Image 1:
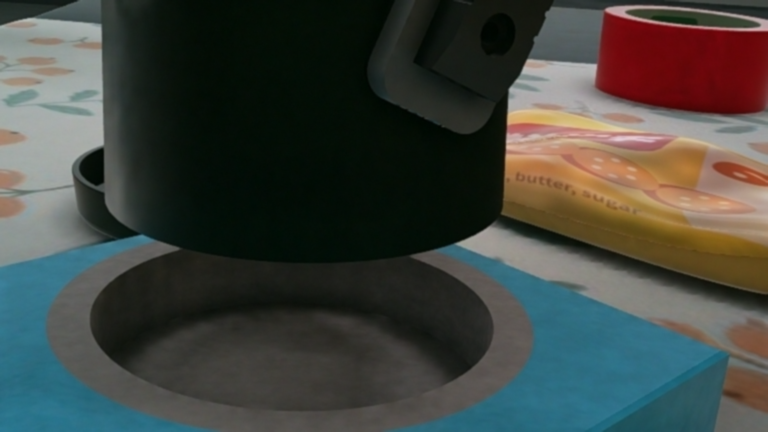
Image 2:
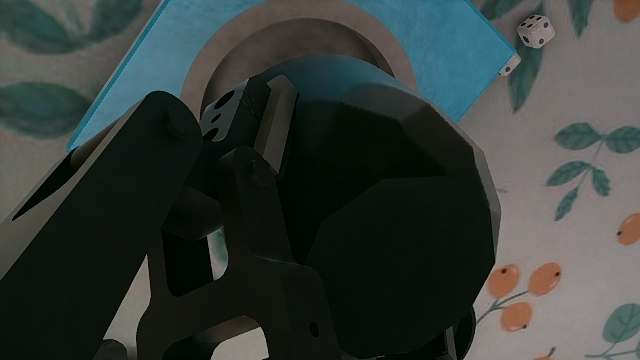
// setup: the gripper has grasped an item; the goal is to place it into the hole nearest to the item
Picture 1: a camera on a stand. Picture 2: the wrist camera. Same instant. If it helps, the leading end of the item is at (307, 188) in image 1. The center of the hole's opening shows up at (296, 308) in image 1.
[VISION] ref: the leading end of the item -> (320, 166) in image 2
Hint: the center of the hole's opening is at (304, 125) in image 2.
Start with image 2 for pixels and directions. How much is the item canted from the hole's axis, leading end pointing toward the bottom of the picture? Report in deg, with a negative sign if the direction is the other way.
+1
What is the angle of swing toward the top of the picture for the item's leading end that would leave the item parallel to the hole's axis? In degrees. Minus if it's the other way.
+1
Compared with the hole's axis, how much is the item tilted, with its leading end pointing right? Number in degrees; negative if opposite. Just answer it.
-1
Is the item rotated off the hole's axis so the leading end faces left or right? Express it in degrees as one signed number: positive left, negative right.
+1
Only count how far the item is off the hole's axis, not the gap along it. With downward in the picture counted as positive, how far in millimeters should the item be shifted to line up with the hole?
-7.8 mm
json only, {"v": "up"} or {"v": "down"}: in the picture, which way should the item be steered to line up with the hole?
{"v": "up"}
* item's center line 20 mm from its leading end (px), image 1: (308, 87)
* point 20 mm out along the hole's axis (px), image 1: (299, 211)
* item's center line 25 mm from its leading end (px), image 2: (343, 196)
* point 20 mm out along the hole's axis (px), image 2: (318, 142)
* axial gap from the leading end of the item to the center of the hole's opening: 22.2 mm
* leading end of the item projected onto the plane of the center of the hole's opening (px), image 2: (305, 144)
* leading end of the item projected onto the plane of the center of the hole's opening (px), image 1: (302, 292)
